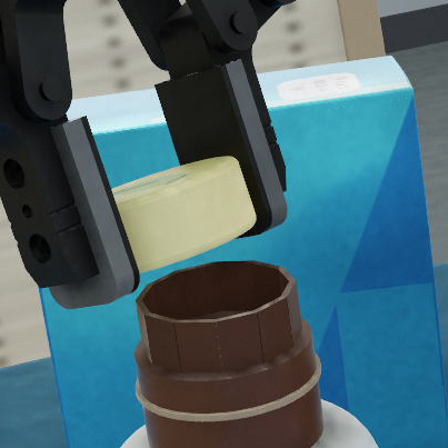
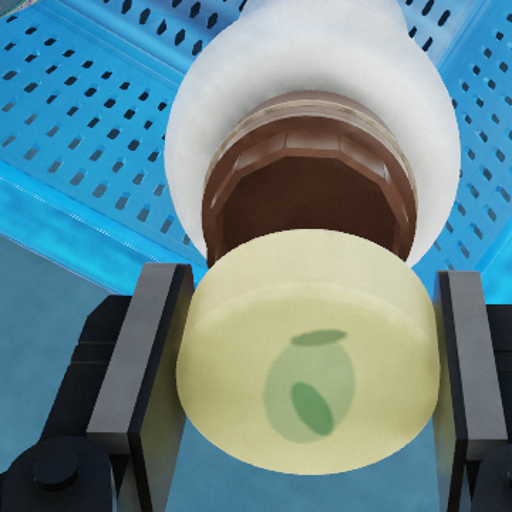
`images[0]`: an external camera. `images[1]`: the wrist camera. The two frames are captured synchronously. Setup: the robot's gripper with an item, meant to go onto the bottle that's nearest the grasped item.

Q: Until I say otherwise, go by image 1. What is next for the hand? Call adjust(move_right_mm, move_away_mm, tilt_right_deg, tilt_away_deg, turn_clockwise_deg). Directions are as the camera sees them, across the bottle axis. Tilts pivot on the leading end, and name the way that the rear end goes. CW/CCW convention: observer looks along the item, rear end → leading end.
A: adjust(8.3, -7.0, 10, -12, 0)
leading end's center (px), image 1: [169, 251]
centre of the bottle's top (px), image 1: [215, 290]
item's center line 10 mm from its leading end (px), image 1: [155, 207]
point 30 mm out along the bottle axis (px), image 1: [195, 156]
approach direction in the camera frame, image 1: [0.15, 0.93, 0.33]
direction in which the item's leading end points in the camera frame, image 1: [0.32, 0.94, 0.11]
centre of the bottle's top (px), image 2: [307, 245]
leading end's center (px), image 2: [313, 324]
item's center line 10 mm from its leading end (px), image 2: [310, 367]
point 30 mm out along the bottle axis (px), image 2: [301, 325]
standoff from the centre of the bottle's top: 0.0075 m
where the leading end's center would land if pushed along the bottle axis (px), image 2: [314, 304]
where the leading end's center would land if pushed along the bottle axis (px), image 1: [174, 284]

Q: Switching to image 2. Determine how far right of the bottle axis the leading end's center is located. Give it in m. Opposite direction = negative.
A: +0.0018

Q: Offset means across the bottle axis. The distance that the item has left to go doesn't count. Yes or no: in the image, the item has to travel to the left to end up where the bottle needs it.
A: Yes

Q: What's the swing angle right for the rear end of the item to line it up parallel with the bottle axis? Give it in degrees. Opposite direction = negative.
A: 0
